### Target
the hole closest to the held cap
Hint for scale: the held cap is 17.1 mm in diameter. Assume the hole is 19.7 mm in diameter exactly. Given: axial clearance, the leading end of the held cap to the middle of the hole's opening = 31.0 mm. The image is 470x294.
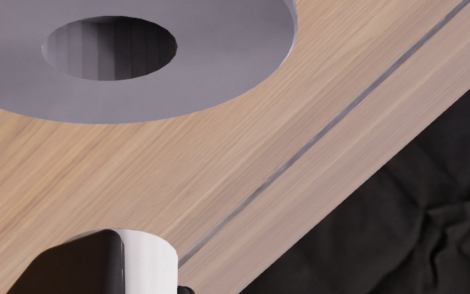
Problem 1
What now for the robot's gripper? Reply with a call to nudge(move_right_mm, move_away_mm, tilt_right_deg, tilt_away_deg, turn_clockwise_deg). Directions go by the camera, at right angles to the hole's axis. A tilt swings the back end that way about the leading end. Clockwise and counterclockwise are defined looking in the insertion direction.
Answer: nudge(-0.1, -1.6, 0, 13, 0)
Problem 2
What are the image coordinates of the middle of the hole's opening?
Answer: (109, 50)
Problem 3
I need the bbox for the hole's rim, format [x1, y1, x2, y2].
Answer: [42, 15, 177, 80]
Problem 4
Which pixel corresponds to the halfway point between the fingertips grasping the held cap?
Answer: (119, 273)
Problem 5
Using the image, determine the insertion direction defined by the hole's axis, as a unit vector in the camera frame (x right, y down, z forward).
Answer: [-0.02, -0.94, 0.34]
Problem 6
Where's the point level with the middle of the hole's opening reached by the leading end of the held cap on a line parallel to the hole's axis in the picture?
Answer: (110, 55)
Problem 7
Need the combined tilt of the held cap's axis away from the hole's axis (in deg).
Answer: 13 deg
